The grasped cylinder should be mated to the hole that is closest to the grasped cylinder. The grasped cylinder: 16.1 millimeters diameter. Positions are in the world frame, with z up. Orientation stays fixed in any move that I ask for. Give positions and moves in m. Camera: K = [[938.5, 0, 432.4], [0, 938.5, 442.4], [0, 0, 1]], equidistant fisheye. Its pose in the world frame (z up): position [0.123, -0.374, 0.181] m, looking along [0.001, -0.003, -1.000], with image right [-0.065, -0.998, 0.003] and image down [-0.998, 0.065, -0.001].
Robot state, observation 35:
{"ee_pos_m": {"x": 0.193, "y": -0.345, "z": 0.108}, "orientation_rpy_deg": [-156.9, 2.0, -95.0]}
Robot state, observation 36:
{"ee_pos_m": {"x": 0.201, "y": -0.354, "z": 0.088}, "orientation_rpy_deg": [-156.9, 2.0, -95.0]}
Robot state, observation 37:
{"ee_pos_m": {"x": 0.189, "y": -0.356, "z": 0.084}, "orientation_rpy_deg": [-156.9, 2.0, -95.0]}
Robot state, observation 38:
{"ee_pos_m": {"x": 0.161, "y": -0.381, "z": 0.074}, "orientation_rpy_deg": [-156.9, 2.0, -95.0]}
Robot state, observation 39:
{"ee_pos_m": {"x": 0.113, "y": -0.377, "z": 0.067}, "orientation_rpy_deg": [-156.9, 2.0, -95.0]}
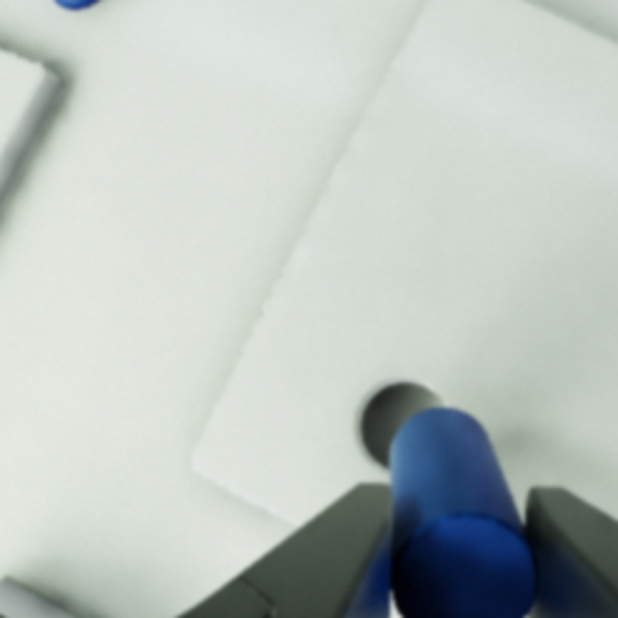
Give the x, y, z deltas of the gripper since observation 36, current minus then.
{"x": -0.088, "y": -0.023, "z": -0.021}
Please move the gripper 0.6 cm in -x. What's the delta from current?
{"x": -0.006, "y": 0.000, "z": 0.000}
